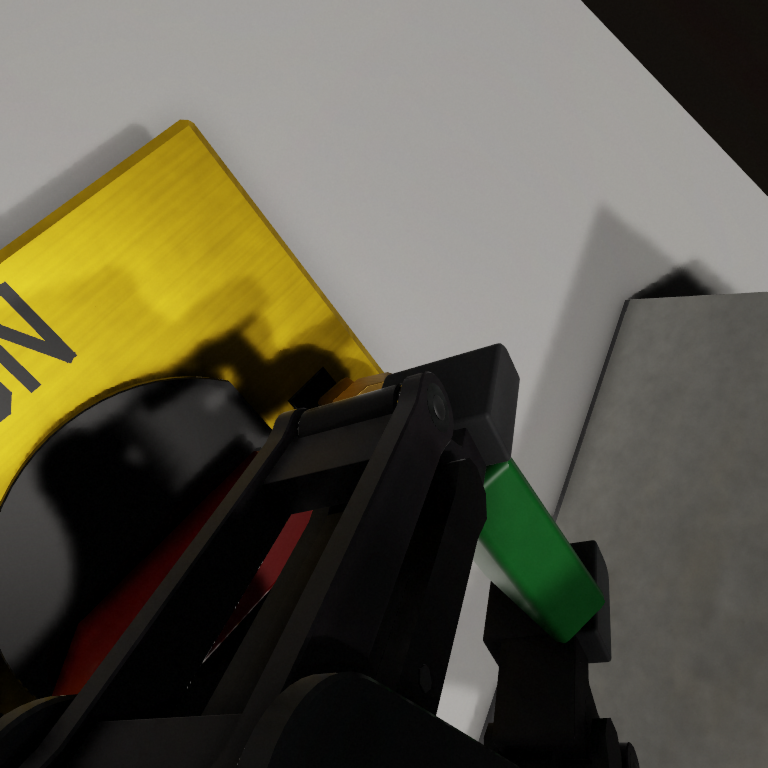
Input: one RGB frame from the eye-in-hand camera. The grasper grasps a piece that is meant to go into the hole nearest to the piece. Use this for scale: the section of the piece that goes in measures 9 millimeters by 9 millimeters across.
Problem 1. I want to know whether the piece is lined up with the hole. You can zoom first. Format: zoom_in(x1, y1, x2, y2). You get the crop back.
zoom_in(270, 310, 420, 460)
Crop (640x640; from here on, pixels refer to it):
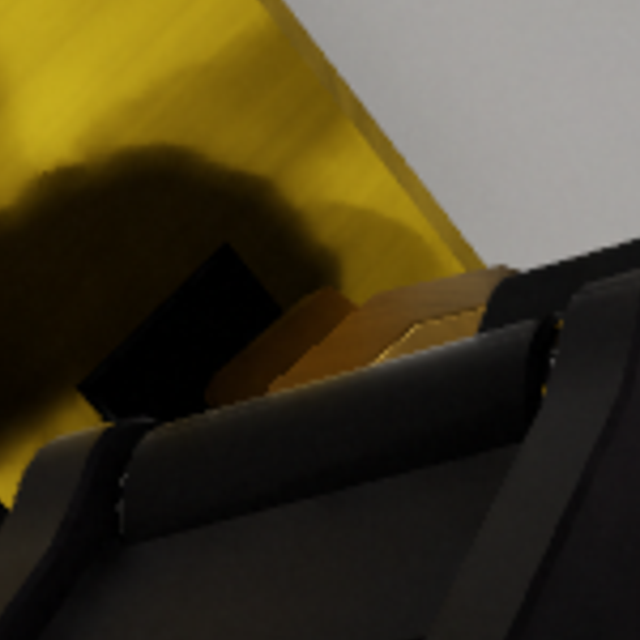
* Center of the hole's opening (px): (216,391)
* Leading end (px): (293,382)
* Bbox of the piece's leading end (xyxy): [194, 281, 388, 482]
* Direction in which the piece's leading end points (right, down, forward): [-0.42, -0.27, 0.87]
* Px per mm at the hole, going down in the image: 18.2
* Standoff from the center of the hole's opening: 4.3 mm
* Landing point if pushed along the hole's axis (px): (258,376)

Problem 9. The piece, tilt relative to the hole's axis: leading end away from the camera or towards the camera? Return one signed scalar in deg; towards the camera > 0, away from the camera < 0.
-2

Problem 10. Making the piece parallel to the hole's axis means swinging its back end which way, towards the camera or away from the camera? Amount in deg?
2 degrees away

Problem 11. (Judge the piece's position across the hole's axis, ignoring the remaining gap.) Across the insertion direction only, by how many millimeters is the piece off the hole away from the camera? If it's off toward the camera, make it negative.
+2.3 mm

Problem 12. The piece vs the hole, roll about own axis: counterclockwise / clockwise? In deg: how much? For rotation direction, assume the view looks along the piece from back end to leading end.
1 degree counterclockwise

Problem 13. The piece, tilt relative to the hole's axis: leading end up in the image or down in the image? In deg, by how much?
13 degrees up

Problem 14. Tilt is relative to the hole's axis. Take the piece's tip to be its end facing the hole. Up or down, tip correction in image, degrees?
Down 13°

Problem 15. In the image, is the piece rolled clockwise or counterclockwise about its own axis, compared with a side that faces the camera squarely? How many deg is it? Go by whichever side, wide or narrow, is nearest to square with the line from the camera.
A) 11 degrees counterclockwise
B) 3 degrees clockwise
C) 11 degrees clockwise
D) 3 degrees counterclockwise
C
